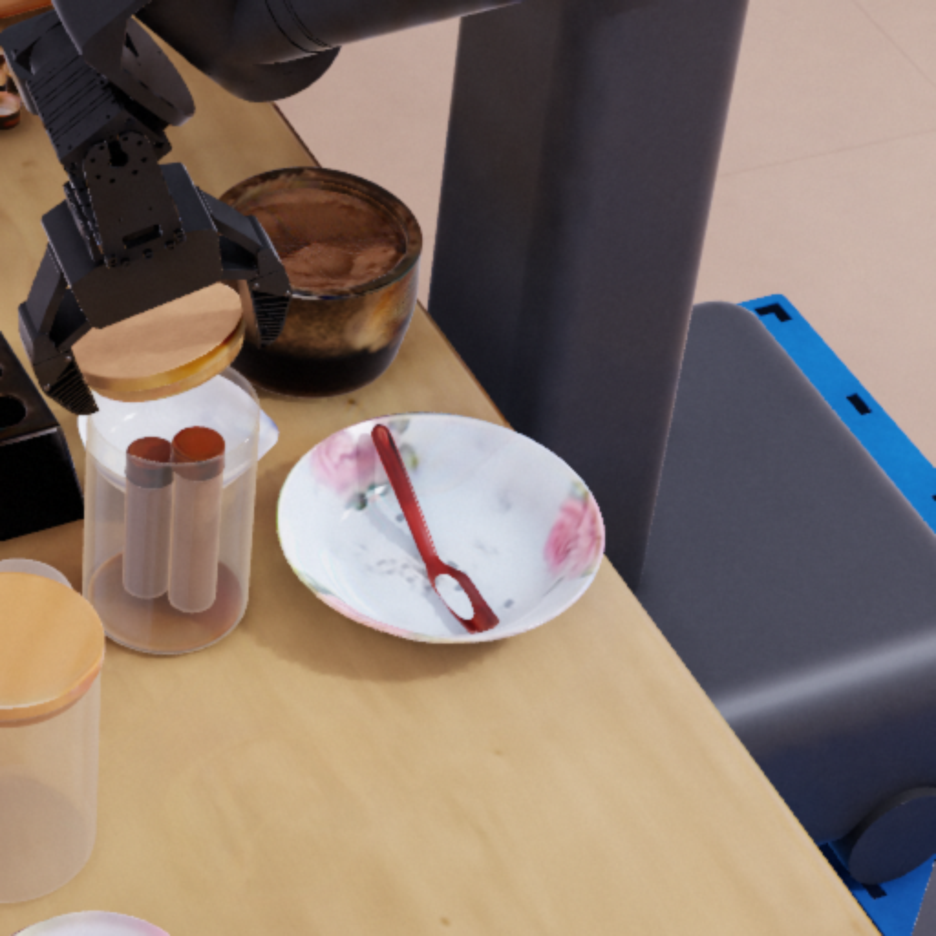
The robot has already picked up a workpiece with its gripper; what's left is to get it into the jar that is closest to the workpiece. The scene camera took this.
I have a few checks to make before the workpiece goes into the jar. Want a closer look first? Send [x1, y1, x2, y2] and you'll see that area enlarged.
[60, 220, 410, 570]
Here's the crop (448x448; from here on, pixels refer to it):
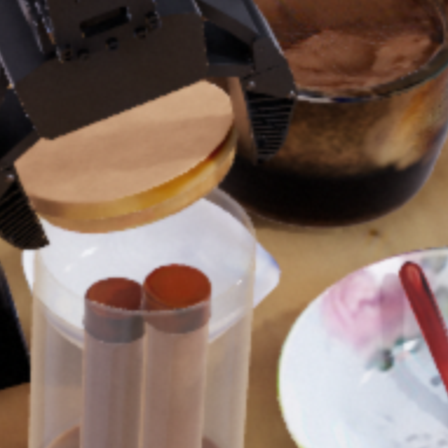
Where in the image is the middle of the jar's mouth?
[146, 239]
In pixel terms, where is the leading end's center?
[135, 175]
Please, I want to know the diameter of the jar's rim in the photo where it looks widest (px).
216 px
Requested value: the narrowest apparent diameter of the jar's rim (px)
139 px
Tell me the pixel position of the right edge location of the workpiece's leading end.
[235, 152]
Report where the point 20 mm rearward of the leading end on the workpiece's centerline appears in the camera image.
[122, 138]
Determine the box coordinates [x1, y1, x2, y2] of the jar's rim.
[37, 170, 253, 311]
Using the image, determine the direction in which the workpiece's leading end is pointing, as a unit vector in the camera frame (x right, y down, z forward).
[0.23, 0.81, 0.54]
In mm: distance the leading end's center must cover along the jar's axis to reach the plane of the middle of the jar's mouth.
27.6 mm
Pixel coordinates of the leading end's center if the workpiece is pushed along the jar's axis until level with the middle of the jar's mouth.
[133, 223]
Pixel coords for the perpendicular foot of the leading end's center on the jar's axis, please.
[148, 192]
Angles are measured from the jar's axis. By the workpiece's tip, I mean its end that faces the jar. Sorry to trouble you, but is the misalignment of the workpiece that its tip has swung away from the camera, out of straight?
No
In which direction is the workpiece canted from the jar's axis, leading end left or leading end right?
right
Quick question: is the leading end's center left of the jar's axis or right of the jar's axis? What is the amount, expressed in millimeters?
left, 6.0 mm
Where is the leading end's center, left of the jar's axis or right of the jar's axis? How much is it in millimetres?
left, 6.0 mm
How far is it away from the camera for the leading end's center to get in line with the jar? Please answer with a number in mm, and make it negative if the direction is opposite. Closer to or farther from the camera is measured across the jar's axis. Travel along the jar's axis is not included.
-10.9
